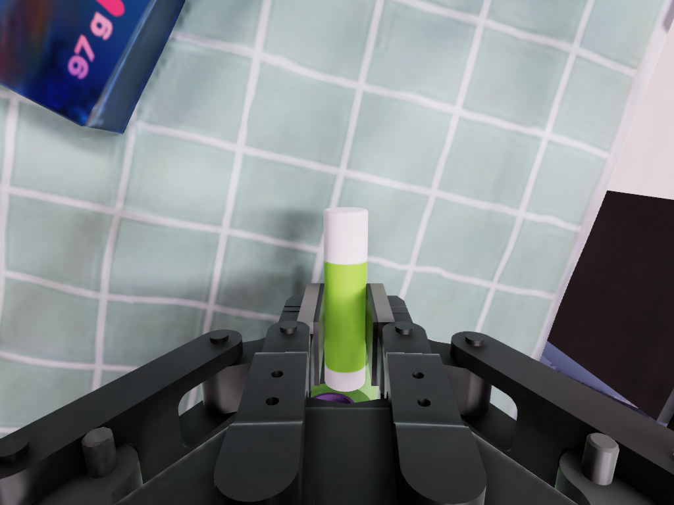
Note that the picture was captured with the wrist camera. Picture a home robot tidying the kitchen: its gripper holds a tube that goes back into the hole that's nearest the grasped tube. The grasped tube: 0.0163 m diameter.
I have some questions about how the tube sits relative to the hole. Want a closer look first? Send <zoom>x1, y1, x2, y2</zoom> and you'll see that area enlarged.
<zoom>250, 250, 470, 470</zoom>
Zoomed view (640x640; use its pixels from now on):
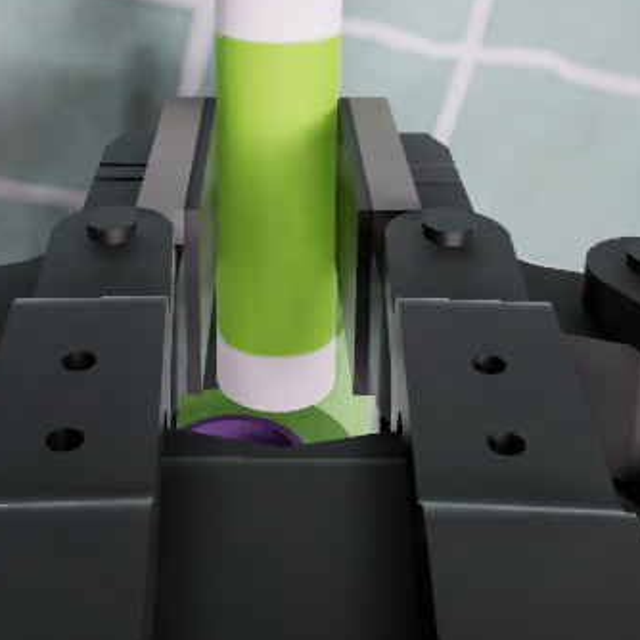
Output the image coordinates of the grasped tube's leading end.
(275, 382)
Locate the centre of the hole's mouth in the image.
(234, 458)
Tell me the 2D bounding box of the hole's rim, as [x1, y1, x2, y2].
[169, 420, 298, 501]
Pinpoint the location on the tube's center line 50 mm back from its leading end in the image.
(277, 34)
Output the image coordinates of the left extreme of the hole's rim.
(169, 458)
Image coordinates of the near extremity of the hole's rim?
(232, 501)
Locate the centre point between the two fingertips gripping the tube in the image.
(277, 186)
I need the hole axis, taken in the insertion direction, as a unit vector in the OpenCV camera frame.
[0.00, 0.97, 0.26]
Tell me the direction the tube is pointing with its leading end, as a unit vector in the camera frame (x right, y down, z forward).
[0.00, 0.97, 0.22]
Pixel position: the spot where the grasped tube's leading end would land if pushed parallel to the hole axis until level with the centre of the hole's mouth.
(275, 428)
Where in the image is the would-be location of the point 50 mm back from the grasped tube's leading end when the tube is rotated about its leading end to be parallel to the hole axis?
(278, 37)
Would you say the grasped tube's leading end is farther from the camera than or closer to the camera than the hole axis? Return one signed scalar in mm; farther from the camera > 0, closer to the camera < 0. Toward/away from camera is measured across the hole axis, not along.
6.9
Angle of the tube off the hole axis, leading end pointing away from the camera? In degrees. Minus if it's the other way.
-2
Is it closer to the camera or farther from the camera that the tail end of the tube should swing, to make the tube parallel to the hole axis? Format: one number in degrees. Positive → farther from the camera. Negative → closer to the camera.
-2
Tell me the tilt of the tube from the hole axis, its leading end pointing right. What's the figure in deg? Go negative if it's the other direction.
0
